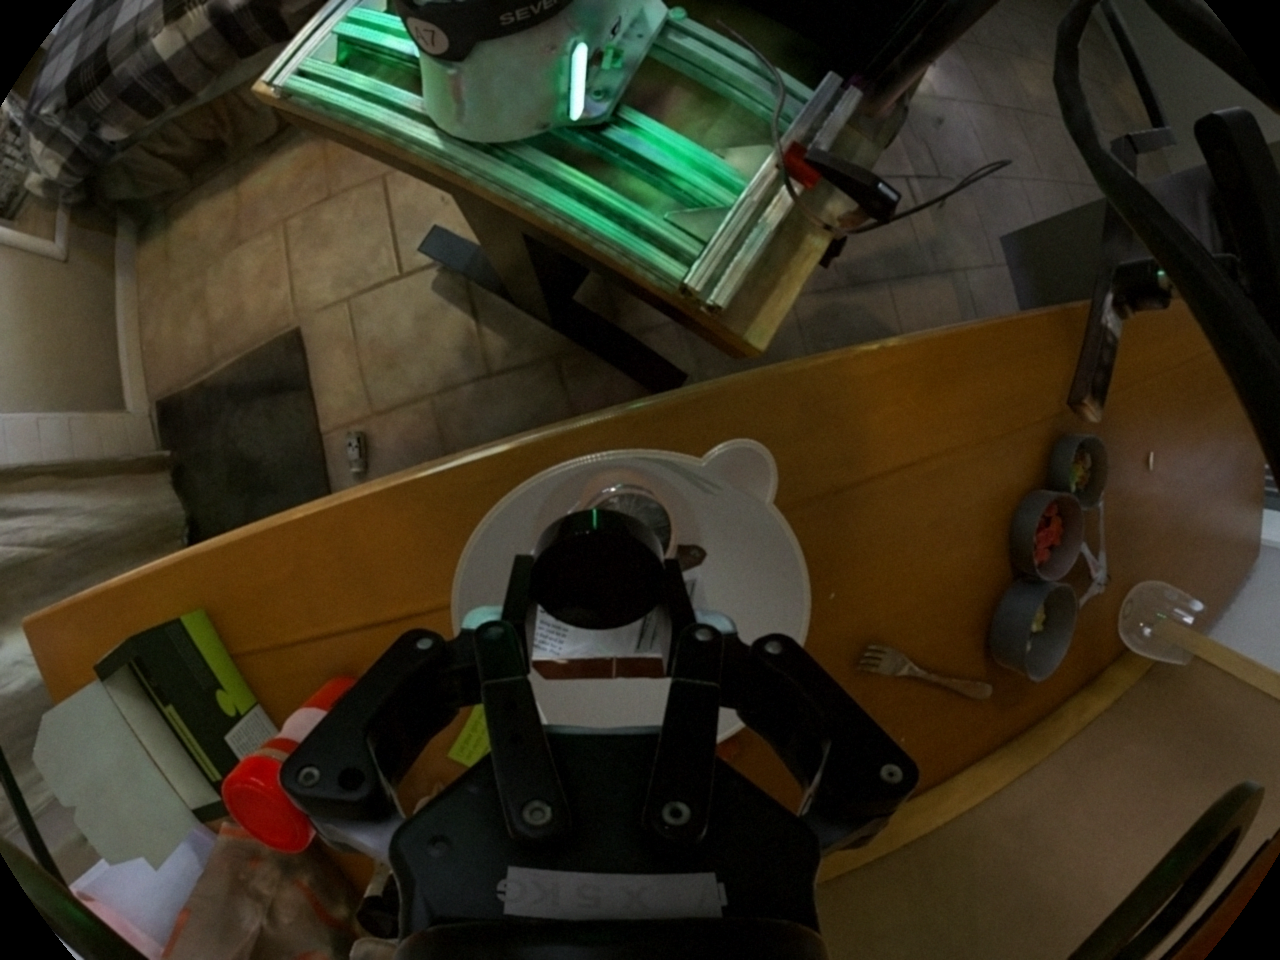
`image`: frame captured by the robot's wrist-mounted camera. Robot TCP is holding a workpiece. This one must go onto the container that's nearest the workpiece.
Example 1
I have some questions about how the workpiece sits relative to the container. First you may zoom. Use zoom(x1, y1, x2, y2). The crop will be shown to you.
zoom(470, 450, 750, 730)
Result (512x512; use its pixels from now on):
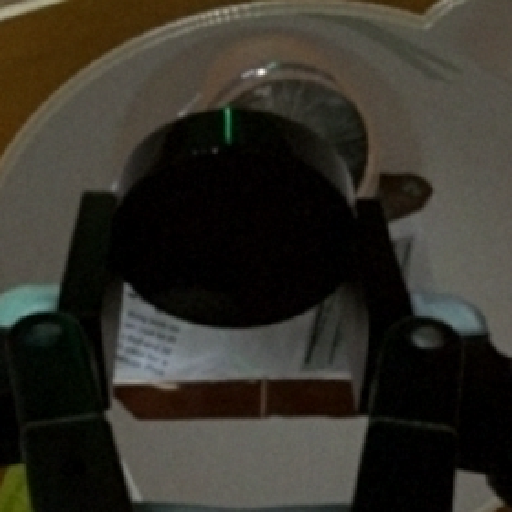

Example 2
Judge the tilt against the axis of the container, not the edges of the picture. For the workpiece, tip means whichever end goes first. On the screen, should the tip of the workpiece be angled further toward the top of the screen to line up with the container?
No

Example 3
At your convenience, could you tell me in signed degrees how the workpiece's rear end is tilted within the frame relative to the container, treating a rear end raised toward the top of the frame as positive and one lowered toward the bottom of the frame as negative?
-25°

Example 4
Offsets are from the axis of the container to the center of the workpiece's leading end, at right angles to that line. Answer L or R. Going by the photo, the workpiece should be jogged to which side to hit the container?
R

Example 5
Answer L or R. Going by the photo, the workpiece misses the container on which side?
L

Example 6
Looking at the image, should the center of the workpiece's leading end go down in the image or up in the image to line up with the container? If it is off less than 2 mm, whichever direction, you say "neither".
neither

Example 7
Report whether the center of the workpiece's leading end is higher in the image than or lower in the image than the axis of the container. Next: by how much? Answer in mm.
0.5 mm higher
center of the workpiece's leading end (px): (234, 204)
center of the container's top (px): (286, 154)
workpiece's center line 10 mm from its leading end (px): (234, 240)
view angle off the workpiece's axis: 41 deg

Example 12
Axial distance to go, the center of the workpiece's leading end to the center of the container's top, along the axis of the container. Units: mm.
Can't tell exactly from nearly end-on: about 30 to 53 mm. A look from the side would help.
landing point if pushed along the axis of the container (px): (231, 152)
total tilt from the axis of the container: 25 deg
